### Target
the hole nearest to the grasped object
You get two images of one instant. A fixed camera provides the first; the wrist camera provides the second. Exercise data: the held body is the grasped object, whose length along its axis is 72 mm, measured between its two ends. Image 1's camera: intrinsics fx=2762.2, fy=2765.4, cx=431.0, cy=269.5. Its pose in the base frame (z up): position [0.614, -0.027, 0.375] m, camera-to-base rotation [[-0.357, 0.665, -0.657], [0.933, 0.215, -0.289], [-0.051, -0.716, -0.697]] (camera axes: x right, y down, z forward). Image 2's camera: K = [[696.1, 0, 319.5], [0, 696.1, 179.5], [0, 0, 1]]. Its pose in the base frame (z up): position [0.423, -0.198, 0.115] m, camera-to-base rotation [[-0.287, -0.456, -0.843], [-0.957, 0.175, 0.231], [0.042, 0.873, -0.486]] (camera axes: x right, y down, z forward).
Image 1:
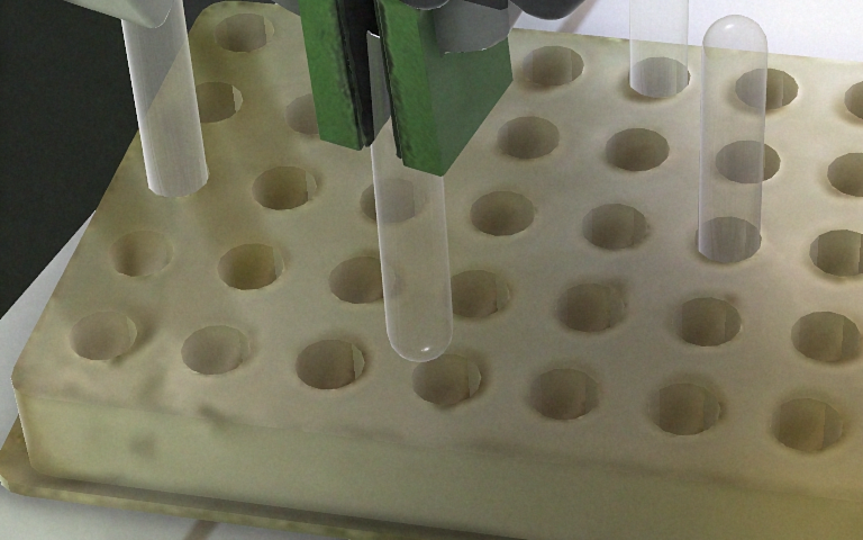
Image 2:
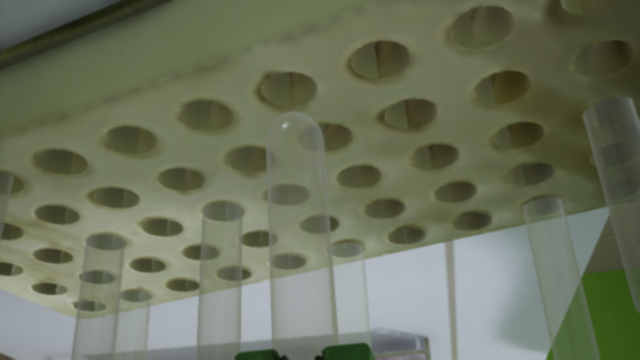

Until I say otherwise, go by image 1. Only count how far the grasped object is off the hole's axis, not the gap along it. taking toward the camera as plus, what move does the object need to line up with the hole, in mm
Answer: -3 mm
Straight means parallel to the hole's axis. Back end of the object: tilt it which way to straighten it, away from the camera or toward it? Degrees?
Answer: Toward the camera, 2°
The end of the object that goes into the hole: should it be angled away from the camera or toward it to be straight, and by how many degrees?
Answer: Away from the camera, 2°
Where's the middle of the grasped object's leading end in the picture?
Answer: (421, 353)
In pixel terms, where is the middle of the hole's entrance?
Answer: (445, 379)
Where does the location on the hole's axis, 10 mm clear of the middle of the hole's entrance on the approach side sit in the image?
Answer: (443, 339)
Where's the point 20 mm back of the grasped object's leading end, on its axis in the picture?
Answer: (415, 266)
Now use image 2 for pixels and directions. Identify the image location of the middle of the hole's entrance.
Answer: (289, 89)
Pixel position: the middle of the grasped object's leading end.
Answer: (293, 116)
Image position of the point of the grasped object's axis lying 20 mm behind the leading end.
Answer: (298, 205)
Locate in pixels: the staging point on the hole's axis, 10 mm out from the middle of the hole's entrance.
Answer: (290, 128)
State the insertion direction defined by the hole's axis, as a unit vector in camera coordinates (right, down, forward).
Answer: [-0.04, -0.87, 0.49]
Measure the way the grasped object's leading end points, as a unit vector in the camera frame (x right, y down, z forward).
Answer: [-0.06, -0.88, 0.46]
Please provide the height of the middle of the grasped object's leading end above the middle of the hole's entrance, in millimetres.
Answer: 10
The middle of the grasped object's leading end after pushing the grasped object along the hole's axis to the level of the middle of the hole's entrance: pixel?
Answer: (292, 75)
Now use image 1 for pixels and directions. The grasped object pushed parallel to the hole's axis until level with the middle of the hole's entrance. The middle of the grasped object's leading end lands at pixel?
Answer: (425, 393)
